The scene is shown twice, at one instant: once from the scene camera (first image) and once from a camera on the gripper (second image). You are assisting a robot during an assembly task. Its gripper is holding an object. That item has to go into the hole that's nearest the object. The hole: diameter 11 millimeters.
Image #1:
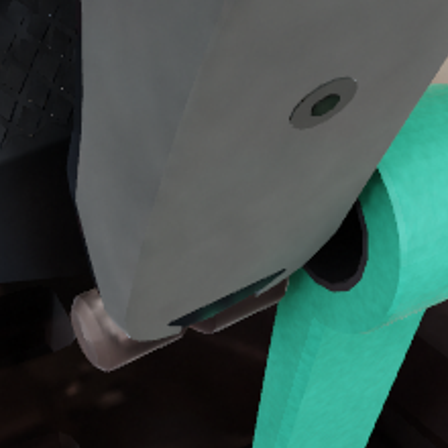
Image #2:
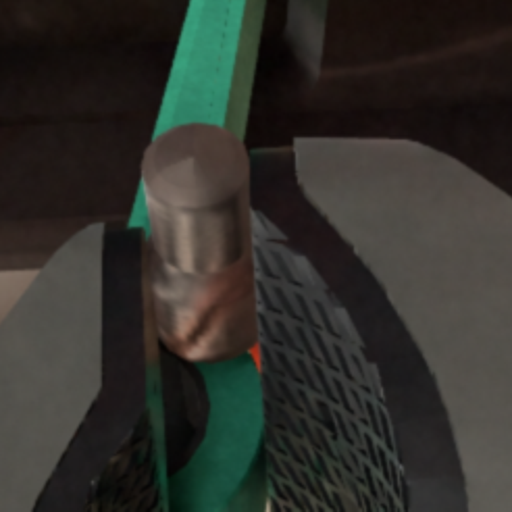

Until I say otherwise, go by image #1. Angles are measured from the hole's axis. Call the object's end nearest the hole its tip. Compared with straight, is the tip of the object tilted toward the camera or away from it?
The tip is tilted 3° toward the camera.
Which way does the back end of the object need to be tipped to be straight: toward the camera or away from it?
The back end needs to be tipped toward the camera.
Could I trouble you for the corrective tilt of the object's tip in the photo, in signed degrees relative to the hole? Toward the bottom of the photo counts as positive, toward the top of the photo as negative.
+5°
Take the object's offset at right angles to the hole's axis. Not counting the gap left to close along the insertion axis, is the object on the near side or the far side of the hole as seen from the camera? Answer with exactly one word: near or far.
far
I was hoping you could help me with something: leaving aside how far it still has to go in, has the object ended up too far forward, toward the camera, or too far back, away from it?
back
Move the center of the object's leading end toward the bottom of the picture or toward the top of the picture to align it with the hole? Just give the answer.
up
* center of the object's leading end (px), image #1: (268, 255)
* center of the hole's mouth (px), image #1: (322, 224)
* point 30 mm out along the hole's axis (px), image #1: (3, 329)
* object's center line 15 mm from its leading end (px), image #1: (134, 314)
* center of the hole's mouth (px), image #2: (125, 410)
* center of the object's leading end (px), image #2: (212, 319)
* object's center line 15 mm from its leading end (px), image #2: (199, 204)
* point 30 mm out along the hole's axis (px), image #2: (71, 206)
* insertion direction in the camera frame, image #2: [-0.01, 0.55, 0.84]
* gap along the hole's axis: 0.8 mm
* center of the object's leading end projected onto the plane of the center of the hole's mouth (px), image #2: (212, 324)
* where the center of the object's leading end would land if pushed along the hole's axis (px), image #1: (275, 253)
